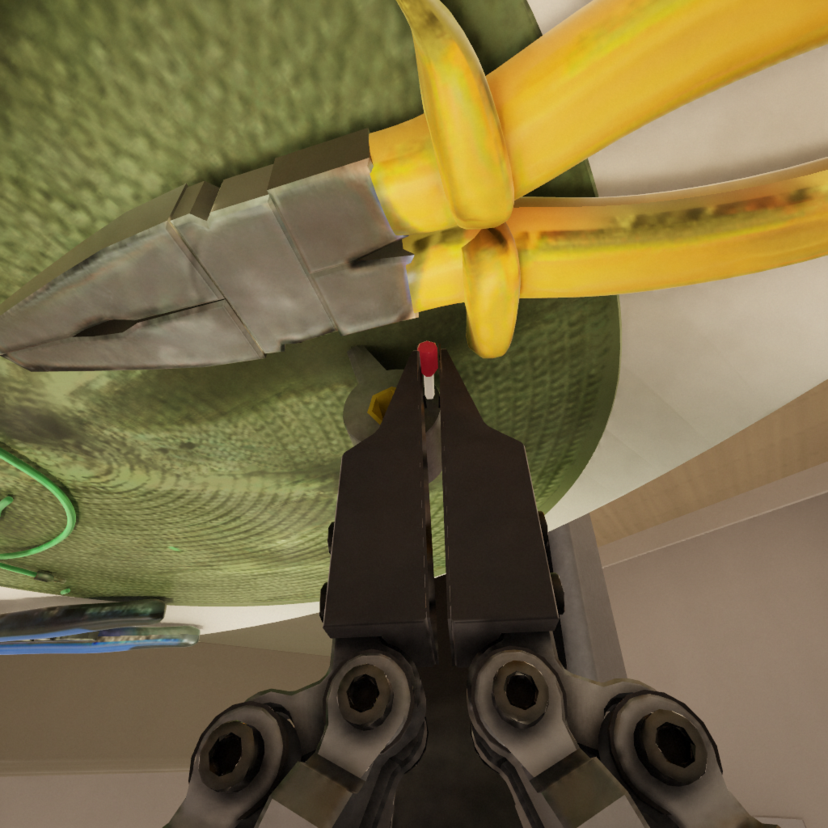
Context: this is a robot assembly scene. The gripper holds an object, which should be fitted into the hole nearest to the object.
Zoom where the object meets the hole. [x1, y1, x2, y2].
[360, 290, 530, 460]
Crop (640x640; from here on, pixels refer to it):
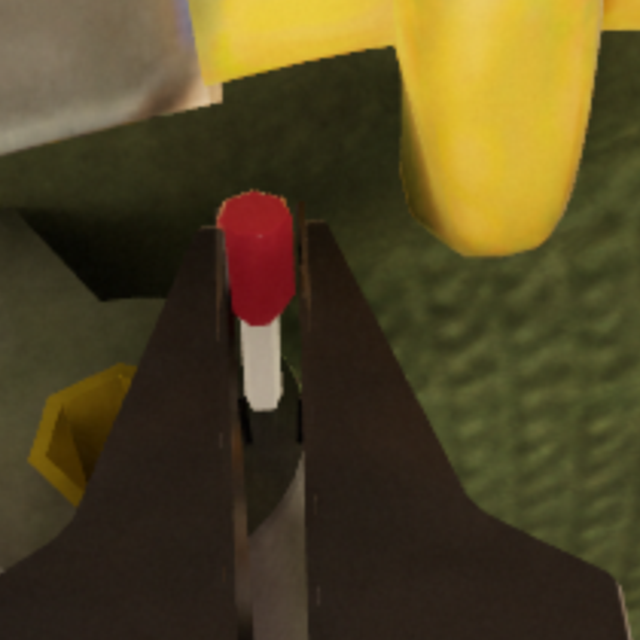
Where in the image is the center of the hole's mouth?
(119, 435)
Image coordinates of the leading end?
(262, 401)
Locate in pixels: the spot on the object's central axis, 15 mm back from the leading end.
(253, 219)
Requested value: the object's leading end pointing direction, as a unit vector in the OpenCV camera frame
[0.06, 0.65, 0.75]
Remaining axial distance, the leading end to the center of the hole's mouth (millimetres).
1 mm
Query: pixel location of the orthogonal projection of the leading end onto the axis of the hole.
(116, 421)
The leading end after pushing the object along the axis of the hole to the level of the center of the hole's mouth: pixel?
(265, 416)
